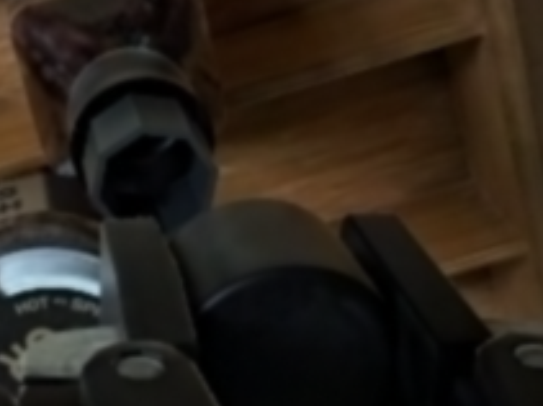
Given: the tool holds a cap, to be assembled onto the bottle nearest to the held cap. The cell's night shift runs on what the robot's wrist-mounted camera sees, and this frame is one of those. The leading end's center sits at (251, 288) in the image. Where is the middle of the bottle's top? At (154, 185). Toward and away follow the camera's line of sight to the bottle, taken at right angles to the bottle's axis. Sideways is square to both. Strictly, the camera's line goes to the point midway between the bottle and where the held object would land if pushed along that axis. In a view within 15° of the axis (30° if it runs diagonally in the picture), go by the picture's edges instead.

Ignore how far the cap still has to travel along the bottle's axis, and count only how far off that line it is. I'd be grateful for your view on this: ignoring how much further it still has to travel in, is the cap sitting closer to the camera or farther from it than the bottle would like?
closer
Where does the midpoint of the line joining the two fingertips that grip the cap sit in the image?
(243, 282)
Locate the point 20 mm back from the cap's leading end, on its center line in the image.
(288, 369)
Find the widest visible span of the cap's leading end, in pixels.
202 px
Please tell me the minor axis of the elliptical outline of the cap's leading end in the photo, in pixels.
173 px
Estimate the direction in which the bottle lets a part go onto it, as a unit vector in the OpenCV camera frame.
[0.00, -0.39, 0.92]
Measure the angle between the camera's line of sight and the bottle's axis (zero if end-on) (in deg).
25°
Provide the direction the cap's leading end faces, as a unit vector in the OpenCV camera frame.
[-0.01, -0.38, 0.93]
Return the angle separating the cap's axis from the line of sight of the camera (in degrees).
31°
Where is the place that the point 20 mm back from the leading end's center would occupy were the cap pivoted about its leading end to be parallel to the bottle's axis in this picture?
(286, 371)
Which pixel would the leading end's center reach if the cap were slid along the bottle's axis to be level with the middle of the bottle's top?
(191, 146)
